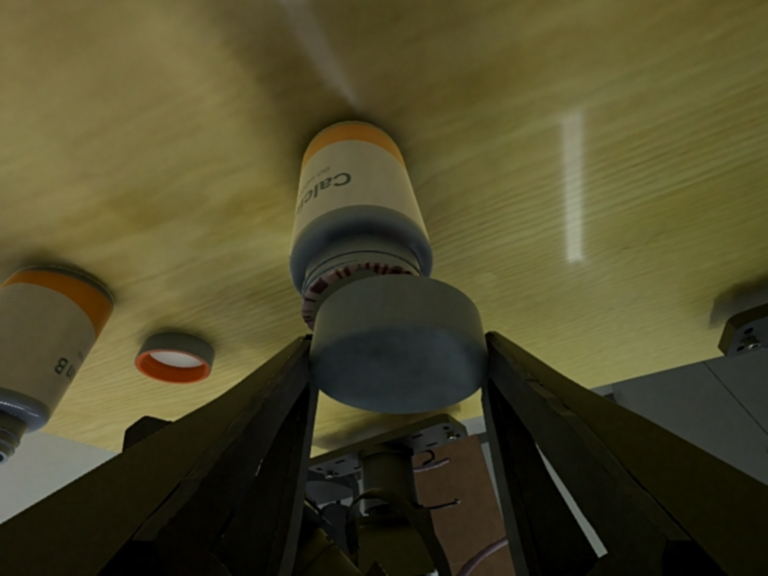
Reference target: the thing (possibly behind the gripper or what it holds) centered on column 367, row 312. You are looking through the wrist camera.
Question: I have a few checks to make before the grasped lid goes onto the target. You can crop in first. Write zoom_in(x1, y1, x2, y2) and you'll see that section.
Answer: zoom_in(180, 150, 510, 480)
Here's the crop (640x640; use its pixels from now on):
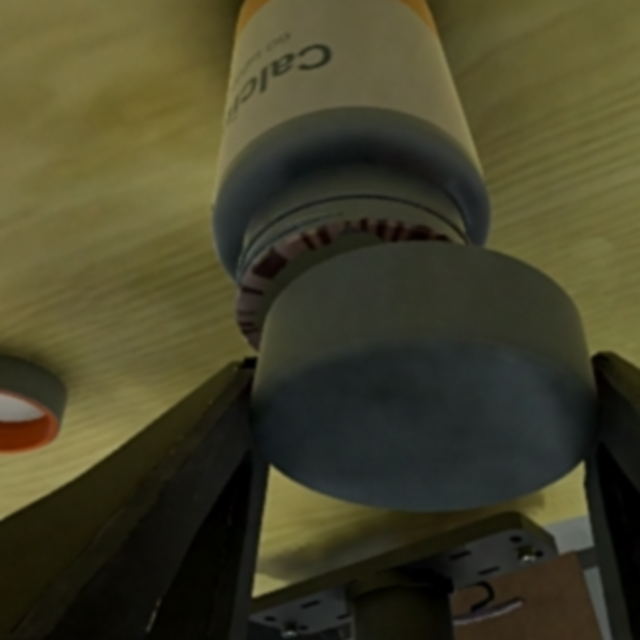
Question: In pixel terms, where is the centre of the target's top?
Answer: (363, 314)
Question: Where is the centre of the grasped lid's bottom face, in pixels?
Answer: (422, 351)
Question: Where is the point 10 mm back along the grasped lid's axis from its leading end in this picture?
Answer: (422, 406)
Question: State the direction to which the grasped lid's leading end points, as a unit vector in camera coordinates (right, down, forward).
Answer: [0.02, -0.73, 0.68]
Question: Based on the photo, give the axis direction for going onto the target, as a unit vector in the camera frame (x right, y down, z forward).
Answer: [-0.11, -0.72, 0.68]
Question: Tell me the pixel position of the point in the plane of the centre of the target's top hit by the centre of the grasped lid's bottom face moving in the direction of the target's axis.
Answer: (417, 322)
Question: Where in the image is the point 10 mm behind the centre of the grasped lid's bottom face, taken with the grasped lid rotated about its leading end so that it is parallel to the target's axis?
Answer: (431, 405)
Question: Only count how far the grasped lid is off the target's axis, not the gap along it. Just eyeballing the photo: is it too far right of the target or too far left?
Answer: It's too far right.
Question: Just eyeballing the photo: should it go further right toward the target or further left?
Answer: It should go further left.
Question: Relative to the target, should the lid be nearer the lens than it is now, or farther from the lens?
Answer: Nearer
